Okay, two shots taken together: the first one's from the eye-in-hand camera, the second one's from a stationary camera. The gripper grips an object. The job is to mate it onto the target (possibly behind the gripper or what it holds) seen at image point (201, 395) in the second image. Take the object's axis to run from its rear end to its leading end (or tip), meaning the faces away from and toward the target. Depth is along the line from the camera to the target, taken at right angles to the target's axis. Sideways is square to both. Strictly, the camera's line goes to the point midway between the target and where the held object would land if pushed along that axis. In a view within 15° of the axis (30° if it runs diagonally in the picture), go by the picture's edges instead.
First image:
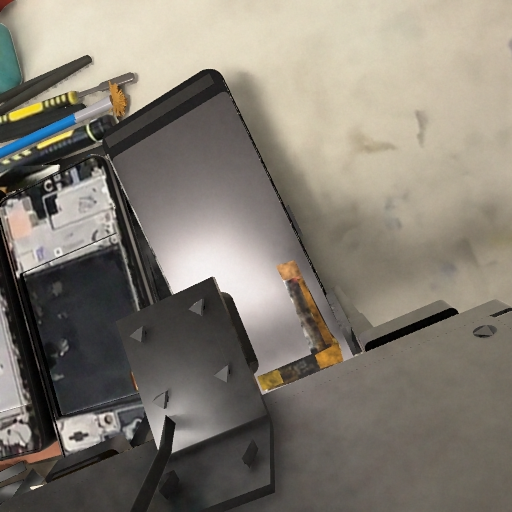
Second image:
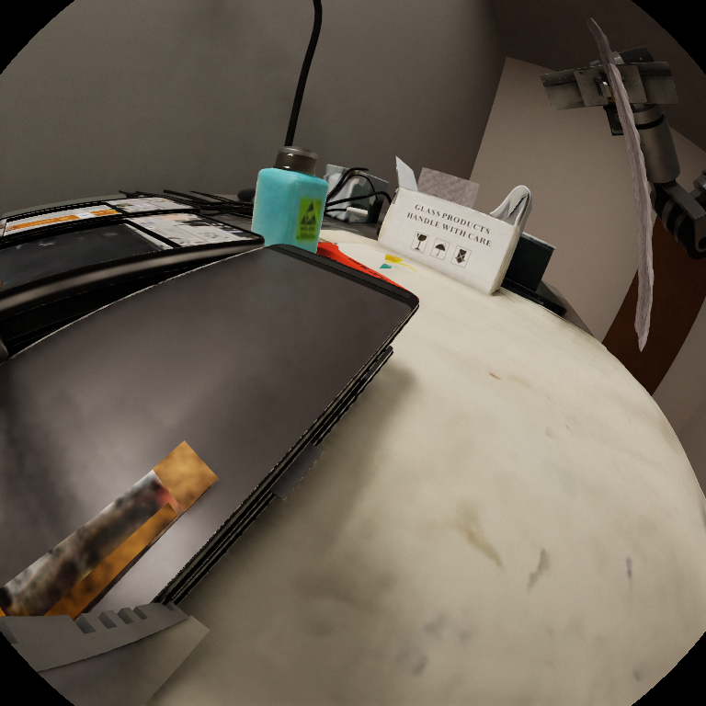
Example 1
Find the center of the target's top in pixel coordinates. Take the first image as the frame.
(236, 245)
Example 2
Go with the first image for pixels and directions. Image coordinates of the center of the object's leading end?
(222, 244)
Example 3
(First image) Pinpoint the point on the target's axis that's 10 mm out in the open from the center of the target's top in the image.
(230, 245)
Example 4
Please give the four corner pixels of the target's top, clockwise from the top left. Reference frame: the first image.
(133, 159), (236, 95), (358, 348), (235, 397)
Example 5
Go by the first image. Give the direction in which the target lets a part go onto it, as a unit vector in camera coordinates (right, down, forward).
[0.26, 0.01, 0.97]
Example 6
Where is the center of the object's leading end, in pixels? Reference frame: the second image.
(197, 353)
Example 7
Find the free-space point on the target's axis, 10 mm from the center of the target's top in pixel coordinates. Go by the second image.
(200, 363)
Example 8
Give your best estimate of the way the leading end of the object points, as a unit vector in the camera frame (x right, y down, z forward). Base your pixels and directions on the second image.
[-0.22, 0.79, 0.58]
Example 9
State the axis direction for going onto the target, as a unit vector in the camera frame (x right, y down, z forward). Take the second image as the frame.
[-0.26, 0.83, 0.49]
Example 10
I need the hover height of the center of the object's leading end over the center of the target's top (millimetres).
10.7 mm
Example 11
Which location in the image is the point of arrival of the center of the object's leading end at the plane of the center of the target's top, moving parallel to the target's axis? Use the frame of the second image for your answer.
(198, 386)
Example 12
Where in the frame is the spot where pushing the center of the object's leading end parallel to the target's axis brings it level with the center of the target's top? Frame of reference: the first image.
(229, 245)
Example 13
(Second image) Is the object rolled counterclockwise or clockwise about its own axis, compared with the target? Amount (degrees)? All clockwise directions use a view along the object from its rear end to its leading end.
Clockwise, 1 degree
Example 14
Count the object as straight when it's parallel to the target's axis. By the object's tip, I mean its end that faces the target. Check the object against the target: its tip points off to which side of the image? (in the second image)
Right
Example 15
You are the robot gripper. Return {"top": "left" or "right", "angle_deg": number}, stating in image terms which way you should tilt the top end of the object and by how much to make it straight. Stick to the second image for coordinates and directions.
{"top": "right", "angle_deg": 4}
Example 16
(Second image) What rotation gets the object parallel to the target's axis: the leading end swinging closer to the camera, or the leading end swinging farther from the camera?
Closer
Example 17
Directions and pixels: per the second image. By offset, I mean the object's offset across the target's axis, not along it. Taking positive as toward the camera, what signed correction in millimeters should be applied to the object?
+3.5 mm
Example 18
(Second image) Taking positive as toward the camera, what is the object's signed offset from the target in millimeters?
-3.5 mm
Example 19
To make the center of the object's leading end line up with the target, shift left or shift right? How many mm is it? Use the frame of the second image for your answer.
Right, 0.5 mm
